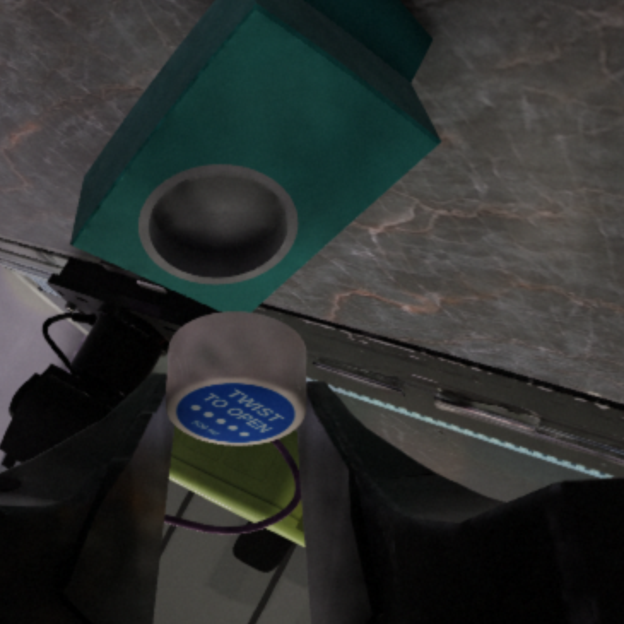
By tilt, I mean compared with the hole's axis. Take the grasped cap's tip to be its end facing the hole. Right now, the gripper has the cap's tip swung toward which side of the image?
Right

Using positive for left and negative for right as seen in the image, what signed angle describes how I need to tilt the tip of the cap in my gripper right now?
4°

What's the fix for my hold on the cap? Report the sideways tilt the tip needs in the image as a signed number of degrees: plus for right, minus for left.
-4°

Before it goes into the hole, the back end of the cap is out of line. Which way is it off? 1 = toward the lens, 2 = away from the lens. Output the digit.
2

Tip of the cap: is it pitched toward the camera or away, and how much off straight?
Toward, 2°

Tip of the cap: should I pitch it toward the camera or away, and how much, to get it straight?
Away, 2°

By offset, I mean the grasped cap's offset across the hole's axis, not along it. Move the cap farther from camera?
No

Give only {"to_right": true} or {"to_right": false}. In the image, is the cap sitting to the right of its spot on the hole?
{"to_right": true}

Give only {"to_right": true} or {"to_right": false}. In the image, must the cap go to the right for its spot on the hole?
{"to_right": false}

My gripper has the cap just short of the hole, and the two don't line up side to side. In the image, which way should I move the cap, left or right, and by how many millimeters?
Left, 2.8 mm
